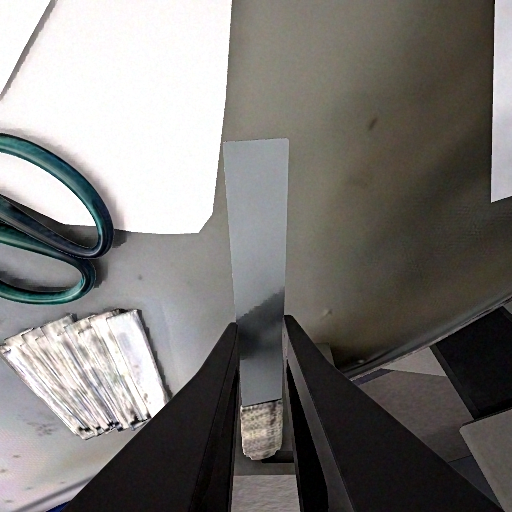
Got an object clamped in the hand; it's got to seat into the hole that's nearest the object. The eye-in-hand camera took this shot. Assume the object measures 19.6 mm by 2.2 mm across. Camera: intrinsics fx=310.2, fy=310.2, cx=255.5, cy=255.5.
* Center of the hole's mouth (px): [283, 456]
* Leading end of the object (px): [262, 456]
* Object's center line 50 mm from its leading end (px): [261, 392]
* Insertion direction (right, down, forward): [0.04, 0.85, 0.52]
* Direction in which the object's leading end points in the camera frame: [0.02, 0.86, 0.51]
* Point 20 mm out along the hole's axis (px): [283, 434]
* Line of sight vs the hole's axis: 26°
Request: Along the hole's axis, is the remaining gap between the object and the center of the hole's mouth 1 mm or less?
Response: Yes
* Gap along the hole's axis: 0.5 mm
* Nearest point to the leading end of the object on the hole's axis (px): [283, 456]
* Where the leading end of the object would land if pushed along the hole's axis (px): [262, 457]
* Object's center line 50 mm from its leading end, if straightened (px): [259, 394]
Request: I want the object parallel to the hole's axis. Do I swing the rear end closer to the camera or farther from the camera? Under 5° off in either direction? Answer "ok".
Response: ok
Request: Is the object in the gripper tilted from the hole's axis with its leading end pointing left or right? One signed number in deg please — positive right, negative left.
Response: -1
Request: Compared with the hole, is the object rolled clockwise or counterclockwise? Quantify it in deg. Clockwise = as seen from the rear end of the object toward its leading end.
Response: Counterclockwise, 12°
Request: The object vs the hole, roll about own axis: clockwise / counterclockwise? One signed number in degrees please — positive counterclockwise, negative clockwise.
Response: 12
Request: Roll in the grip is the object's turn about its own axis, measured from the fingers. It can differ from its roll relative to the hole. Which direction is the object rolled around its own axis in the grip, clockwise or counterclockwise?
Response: Counterclockwise
